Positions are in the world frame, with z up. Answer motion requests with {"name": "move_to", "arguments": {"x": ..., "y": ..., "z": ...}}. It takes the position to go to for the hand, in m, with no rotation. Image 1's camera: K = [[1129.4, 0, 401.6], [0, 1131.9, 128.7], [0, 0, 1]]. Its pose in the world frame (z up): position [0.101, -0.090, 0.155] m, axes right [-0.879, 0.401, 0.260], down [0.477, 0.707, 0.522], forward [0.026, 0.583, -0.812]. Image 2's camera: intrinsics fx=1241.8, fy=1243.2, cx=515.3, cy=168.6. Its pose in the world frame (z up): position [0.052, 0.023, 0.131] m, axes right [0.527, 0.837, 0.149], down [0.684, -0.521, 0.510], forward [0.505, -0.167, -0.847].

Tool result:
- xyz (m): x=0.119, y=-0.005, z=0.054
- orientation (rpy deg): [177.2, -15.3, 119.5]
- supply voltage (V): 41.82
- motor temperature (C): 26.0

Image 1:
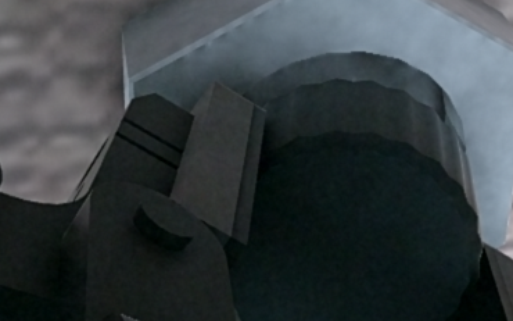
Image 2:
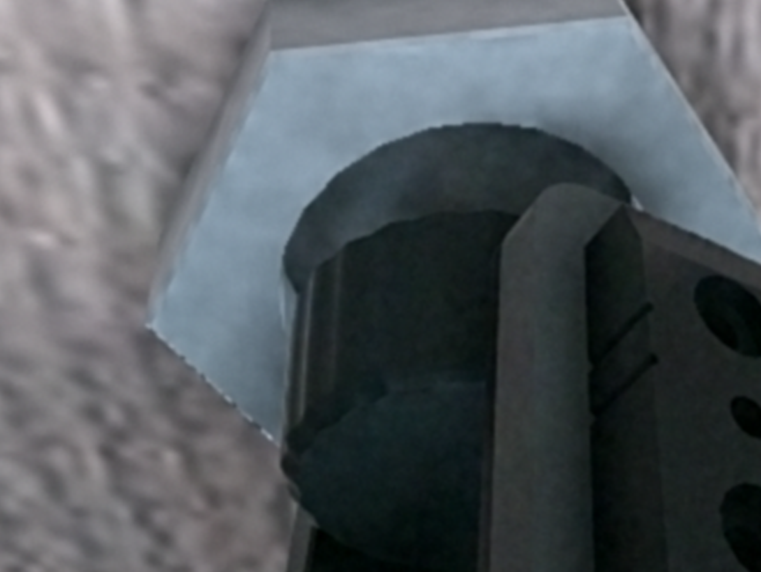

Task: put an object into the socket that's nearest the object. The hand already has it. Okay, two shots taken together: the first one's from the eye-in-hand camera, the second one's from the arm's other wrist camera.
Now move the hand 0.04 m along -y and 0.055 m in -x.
{"name": "move_to", "arguments": {"x": 0.064, "y": -0.045, "z": 0.054}}
